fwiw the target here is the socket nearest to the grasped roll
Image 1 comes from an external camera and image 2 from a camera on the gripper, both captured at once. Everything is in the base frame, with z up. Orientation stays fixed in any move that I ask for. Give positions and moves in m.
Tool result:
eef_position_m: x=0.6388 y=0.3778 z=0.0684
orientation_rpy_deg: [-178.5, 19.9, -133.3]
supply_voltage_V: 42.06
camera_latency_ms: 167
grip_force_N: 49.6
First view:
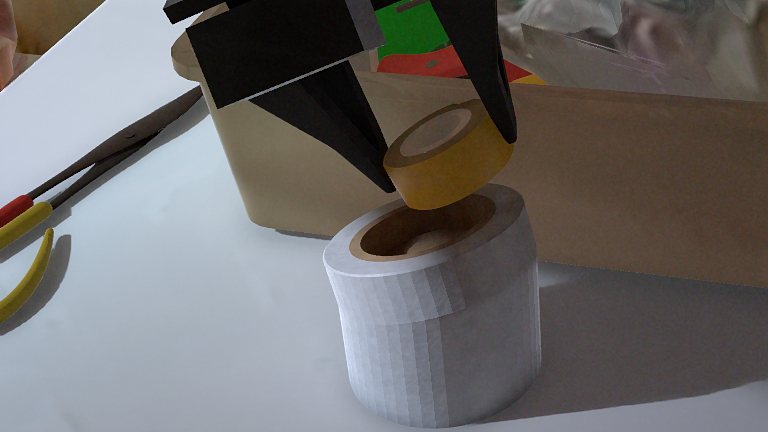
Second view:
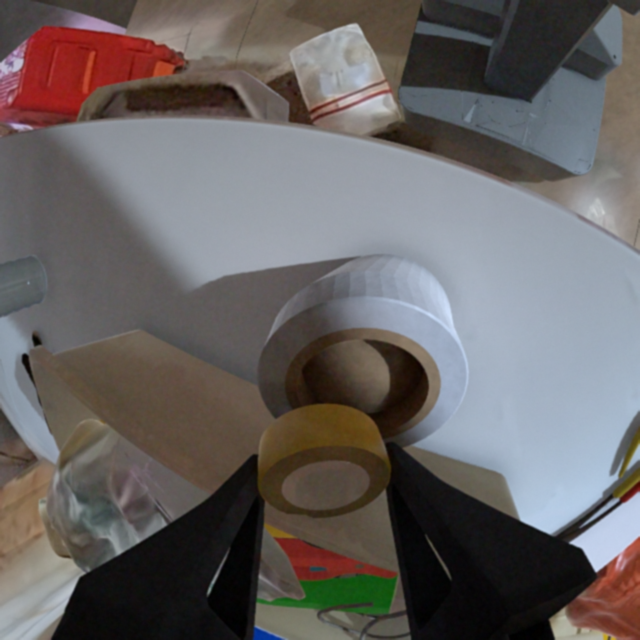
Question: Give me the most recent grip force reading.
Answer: 49.6 N
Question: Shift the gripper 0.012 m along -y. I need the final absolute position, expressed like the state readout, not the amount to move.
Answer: x=0.6388 y=0.3658 z=0.0684
